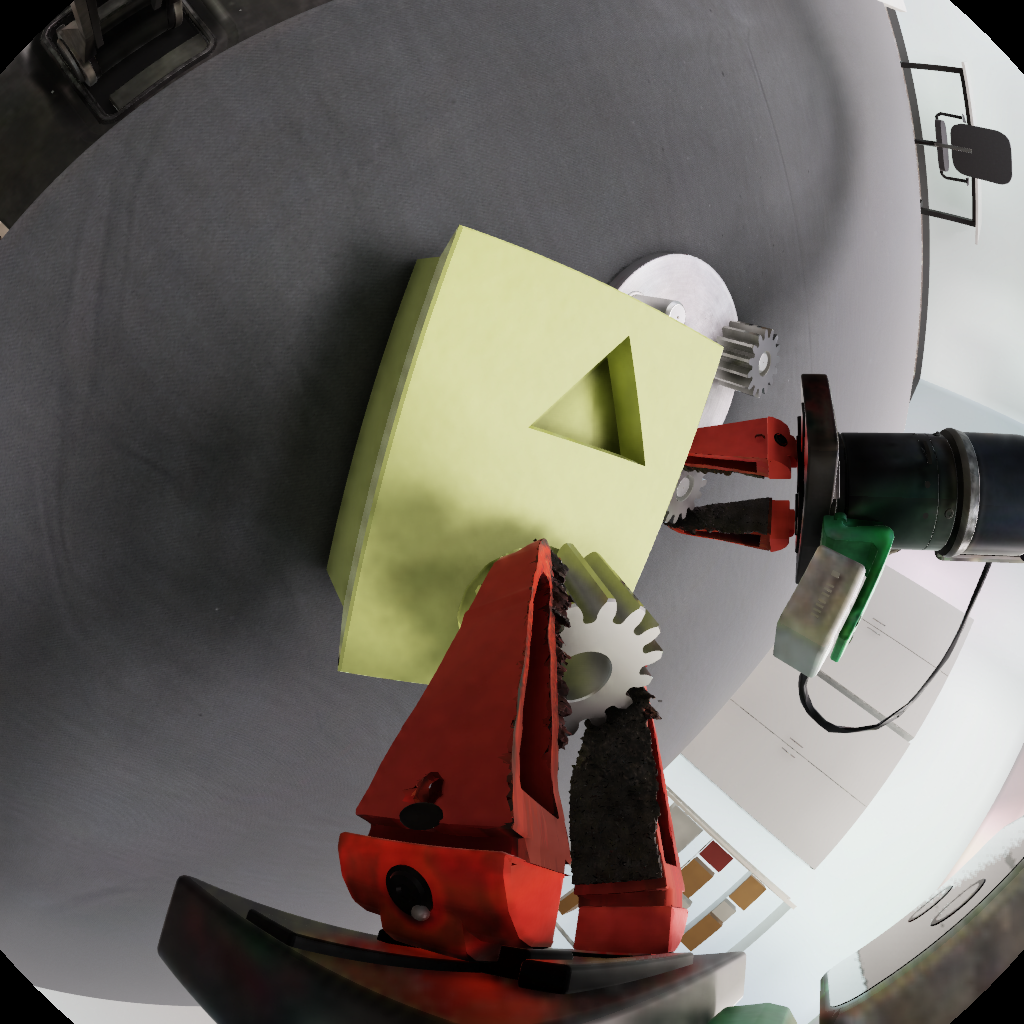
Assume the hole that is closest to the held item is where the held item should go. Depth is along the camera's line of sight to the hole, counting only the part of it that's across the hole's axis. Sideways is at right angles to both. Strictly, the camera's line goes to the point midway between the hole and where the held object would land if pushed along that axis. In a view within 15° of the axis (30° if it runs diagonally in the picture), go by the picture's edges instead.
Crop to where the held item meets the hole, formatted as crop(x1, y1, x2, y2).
crop(370, 450, 670, 750)
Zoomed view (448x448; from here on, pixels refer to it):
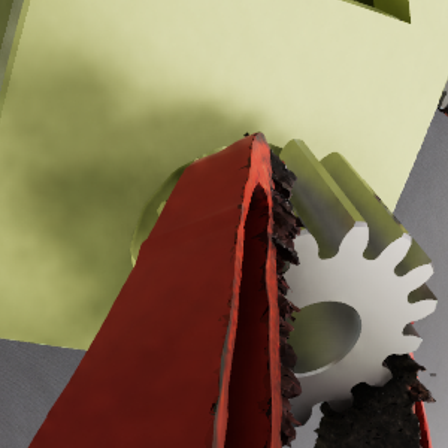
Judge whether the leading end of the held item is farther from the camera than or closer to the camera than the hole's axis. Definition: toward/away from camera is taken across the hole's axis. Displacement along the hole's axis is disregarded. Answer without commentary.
Closer
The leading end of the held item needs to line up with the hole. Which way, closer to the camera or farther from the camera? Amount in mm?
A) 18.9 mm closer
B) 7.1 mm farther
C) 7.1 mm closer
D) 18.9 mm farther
B
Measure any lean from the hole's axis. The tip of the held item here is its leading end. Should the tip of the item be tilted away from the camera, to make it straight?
Yes
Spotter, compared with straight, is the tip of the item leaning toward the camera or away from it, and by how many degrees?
Toward the camera, 4°
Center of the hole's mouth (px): (239, 243)
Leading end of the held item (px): (262, 244)
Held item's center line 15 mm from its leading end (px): (290, 298)
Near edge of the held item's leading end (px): (209, 157)
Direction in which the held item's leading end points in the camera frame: [-0.25, -0.40, 0.88]
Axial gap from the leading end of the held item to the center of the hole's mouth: 13.5 mm
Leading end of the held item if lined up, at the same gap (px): (261, 280)
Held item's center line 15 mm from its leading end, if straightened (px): (292, 291)
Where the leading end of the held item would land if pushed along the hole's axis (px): (239, 208)
